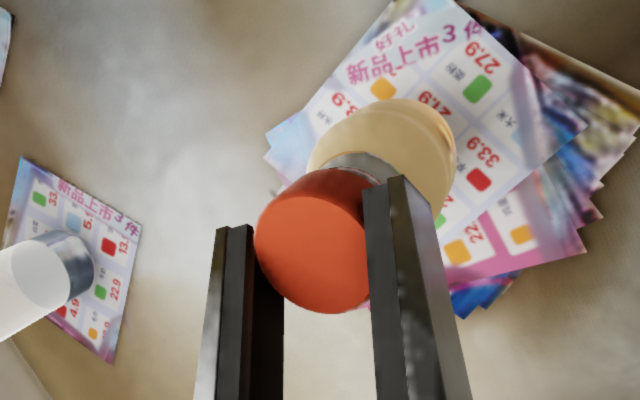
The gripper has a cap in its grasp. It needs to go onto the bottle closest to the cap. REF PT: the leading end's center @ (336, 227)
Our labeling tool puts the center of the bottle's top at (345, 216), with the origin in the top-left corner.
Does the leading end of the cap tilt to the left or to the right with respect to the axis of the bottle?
right

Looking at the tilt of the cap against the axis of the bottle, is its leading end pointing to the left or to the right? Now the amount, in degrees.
right, 3.0°

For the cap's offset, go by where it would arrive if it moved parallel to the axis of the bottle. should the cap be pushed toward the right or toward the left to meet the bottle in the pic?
toward the right

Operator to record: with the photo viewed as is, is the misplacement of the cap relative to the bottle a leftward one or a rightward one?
Leftward

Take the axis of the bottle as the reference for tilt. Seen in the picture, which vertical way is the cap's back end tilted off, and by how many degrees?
Down, 5.5°

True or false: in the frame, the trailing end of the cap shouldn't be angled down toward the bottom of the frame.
True

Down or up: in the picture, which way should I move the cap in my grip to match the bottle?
up

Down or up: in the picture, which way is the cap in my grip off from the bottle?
down
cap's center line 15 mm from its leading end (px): (319, 249)
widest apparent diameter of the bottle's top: 109 px
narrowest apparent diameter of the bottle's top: 98 px
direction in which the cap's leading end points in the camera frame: [0.36, -0.37, 0.86]
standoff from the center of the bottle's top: 6.4 mm
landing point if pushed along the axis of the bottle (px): (342, 221)
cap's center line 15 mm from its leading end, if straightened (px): (321, 245)
